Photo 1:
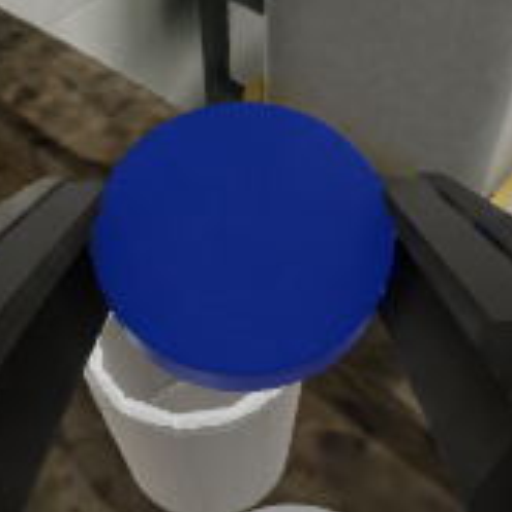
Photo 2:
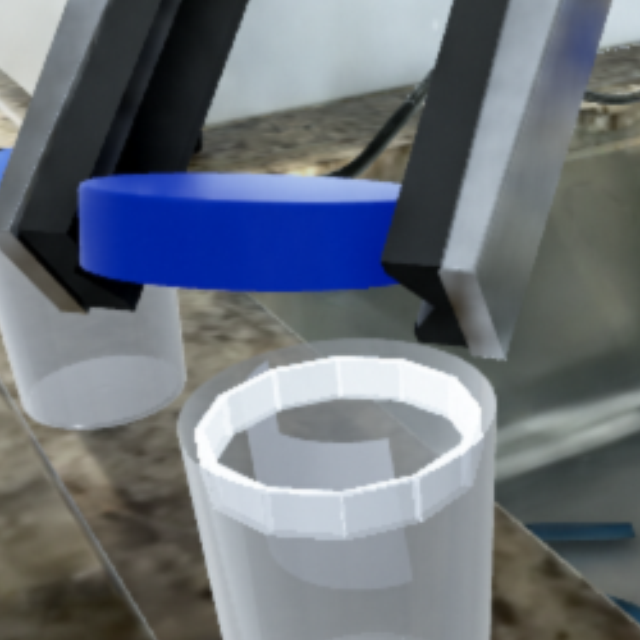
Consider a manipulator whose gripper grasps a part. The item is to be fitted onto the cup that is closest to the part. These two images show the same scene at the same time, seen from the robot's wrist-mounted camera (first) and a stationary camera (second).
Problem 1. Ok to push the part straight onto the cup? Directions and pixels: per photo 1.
No. Swing the part's upper end 15° to the far side, pivoting on its lower end. Shift the part 9.7 mm left. Then slide it straight on.

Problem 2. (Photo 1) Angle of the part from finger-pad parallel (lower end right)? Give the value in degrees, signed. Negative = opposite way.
0

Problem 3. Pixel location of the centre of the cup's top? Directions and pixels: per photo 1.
[191, 324]

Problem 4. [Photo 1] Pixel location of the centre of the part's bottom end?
[243, 253]

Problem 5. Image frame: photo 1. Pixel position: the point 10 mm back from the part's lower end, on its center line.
[242, 227]

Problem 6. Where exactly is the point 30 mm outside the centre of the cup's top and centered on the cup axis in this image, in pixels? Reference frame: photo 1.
[178, 218]

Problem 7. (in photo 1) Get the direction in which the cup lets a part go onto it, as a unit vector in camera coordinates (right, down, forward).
[-0.02, 0.50, 0.87]

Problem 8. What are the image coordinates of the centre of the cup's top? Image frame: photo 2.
[338, 419]

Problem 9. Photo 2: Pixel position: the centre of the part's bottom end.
[259, 263]

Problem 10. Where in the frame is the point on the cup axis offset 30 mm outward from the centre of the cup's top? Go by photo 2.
[319, 213]

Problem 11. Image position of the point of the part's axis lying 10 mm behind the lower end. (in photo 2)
[259, 187]

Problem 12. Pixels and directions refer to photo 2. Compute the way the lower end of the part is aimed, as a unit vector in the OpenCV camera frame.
[-0.04, 0.97, 0.24]

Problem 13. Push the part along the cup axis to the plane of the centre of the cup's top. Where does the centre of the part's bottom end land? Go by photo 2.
[276, 408]

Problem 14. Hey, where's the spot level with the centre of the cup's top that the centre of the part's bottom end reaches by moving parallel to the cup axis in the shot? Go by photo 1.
[244, 327]

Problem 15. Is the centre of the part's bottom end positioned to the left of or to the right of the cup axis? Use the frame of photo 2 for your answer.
left

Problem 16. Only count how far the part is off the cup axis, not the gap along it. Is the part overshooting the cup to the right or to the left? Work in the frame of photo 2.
left
